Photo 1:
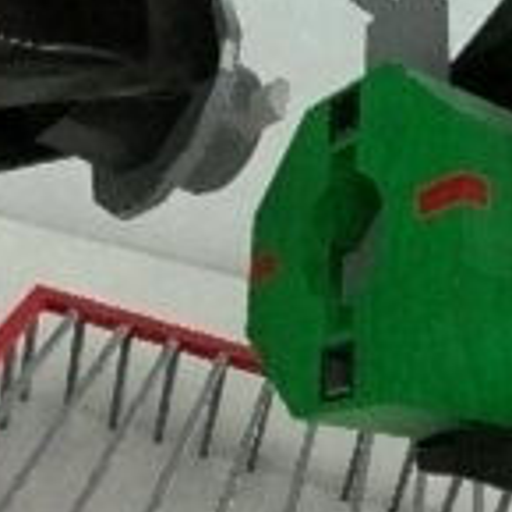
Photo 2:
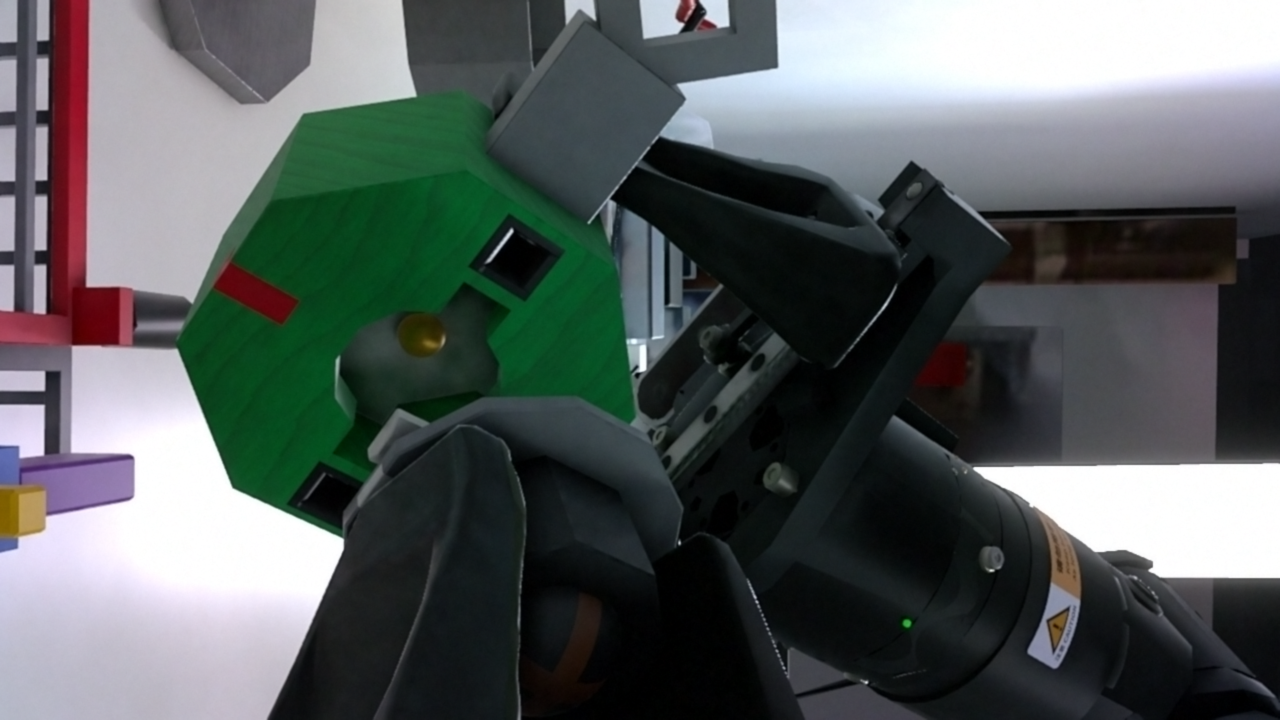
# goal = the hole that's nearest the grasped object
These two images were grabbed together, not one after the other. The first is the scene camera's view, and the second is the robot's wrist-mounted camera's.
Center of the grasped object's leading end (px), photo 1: [230, 136]
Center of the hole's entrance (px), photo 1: [341, 235]
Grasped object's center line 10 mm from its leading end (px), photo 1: [183, 113]
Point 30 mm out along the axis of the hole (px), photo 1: [207, 196]
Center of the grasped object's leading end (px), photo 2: [497, 478]
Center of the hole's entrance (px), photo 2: [420, 382]
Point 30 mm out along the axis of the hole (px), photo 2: [415, 503]
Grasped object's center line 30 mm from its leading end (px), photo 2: [541, 635]
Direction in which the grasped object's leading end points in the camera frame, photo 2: [-0.27, -0.47, 0.84]
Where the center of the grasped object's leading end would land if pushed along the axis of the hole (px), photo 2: [490, 361]
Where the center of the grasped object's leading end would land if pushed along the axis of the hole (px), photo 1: [364, 180]
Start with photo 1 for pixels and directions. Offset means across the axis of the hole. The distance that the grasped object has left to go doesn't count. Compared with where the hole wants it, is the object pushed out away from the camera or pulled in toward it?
Pulled in
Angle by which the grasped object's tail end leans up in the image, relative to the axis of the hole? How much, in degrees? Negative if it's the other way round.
+7
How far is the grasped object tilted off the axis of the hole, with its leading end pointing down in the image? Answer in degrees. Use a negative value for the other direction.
+7
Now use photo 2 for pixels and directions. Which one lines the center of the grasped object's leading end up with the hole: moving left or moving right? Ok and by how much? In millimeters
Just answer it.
Left, 10.7 mm
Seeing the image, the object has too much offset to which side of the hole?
The right
